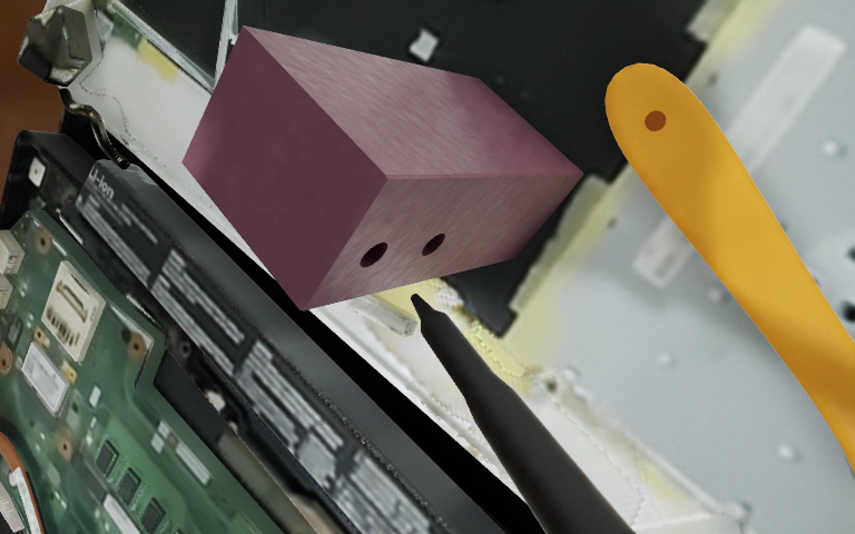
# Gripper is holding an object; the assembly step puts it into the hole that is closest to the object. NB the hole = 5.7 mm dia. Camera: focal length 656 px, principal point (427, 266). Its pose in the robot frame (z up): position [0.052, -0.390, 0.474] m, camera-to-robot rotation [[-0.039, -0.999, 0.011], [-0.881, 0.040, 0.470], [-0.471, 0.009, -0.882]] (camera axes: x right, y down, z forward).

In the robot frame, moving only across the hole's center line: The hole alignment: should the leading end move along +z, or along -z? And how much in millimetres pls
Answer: 2 mm -z

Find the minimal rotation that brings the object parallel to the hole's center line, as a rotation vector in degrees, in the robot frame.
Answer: [17, -18, -6]

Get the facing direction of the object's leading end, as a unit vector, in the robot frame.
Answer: [0.58, 0.70, -0.41]

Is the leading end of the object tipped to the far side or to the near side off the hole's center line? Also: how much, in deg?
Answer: 24.9° to the far side

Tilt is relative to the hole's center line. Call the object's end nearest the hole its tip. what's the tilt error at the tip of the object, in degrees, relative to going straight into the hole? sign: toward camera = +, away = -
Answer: -24.9°

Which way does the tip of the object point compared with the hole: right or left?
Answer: Right

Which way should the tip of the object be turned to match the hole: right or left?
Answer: Left

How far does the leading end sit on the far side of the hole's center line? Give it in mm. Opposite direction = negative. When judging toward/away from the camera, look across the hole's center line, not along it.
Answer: -3

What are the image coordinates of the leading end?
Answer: (414, 297)

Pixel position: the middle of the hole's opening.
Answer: (373, 255)

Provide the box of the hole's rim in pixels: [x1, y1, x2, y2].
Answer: [359, 242, 387, 267]

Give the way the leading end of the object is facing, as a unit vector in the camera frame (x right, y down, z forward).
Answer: [-0.45, -0.56, 0.70]

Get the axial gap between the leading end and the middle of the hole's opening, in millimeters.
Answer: 11

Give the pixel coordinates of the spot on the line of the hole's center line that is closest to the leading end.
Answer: (416, 302)

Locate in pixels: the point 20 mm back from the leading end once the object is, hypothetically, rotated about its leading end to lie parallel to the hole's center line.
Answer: (501, 395)

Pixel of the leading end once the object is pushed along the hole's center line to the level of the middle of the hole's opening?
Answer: (371, 248)
